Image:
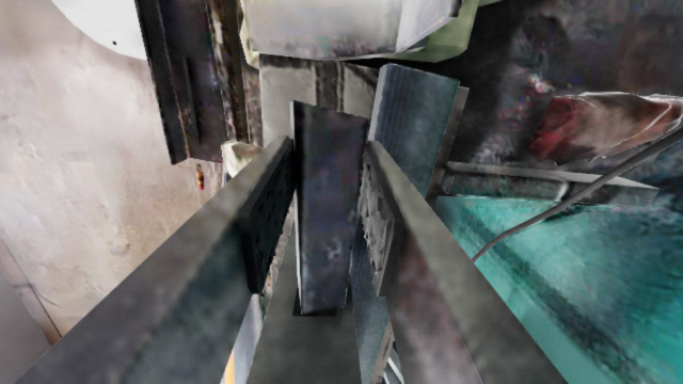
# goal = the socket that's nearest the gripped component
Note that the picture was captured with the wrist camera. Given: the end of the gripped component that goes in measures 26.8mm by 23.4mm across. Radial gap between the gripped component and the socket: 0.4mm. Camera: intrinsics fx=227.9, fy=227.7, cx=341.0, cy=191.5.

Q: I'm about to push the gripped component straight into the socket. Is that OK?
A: No. Roll the gripped component 12 degrees clockwise, as seen from its tail end. Then slide it straight in.
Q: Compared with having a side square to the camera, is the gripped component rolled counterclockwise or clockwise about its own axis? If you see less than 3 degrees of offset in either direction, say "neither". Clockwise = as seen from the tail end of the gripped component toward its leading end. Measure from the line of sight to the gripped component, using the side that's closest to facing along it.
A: counterclockwise
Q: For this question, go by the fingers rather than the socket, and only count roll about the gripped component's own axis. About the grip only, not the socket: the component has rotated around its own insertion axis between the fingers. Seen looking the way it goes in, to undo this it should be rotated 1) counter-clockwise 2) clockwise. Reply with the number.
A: 2
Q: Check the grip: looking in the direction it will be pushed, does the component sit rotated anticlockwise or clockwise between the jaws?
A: It sits rotated anticlockwise between the jaws.
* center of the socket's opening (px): (319, 293)
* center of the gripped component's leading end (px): (319, 290)
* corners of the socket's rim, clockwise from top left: (299, 274), (340, 275), (342, 316), (292, 316)
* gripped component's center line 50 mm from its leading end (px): (322, 206)
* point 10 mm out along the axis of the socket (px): (319, 279)
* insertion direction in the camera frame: [-0.07, 0.92, 0.39]
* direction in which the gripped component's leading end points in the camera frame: [-0.07, 0.93, 0.37]
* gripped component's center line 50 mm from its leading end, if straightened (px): (323, 207)
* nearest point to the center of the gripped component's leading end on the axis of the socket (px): (319, 290)
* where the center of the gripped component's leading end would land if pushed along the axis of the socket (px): (319, 293)
